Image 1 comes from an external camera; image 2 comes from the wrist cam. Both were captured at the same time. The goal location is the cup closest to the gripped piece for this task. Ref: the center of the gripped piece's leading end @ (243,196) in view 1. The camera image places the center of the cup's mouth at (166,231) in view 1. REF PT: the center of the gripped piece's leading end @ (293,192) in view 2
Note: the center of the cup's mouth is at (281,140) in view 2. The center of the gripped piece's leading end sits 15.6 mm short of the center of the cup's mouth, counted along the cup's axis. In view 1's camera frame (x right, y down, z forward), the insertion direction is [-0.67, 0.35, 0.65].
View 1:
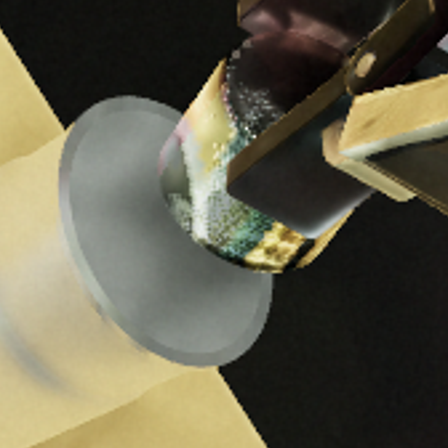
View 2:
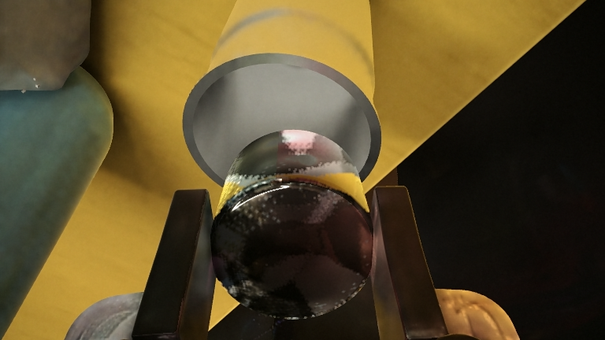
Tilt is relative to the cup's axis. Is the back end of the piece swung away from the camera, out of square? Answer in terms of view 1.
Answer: No
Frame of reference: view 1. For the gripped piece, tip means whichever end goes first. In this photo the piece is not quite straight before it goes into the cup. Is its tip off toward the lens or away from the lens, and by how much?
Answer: Away from the lens, 9°
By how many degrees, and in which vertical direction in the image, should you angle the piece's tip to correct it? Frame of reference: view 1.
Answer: 19° up
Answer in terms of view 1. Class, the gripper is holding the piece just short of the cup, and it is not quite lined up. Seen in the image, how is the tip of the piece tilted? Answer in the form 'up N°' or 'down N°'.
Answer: down 19°
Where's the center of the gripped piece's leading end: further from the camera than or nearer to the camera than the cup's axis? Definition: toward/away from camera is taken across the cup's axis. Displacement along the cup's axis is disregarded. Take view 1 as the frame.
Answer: further
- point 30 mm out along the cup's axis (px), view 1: (271,176)
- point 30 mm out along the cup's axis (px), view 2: (266,218)
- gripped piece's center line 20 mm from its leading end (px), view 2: (292,229)
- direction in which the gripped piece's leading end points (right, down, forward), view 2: [-0.01, -0.40, 0.92]
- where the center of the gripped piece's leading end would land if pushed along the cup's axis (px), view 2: (298,155)
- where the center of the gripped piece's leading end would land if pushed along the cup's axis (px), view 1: (189,224)
